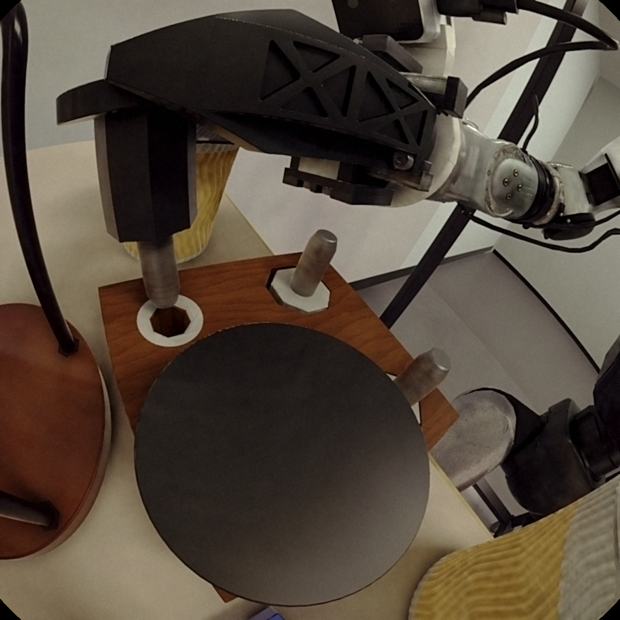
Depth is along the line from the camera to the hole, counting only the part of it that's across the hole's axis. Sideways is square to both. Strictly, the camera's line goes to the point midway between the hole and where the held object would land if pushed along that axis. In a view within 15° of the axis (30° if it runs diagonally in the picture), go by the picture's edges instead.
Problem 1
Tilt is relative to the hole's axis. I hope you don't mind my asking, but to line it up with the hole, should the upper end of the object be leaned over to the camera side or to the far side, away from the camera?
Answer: Camera side
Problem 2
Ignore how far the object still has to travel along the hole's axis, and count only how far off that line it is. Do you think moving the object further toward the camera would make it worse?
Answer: No
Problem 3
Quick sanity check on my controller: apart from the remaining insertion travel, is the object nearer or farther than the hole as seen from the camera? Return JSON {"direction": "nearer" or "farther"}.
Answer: {"direction": "farther"}
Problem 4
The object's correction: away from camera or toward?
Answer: Toward the camera.
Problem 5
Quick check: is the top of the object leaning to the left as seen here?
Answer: Yes.
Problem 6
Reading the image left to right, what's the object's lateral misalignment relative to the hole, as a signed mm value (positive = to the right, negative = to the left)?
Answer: -1.2 mm
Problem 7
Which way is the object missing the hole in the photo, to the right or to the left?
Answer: It's missing it to the left.
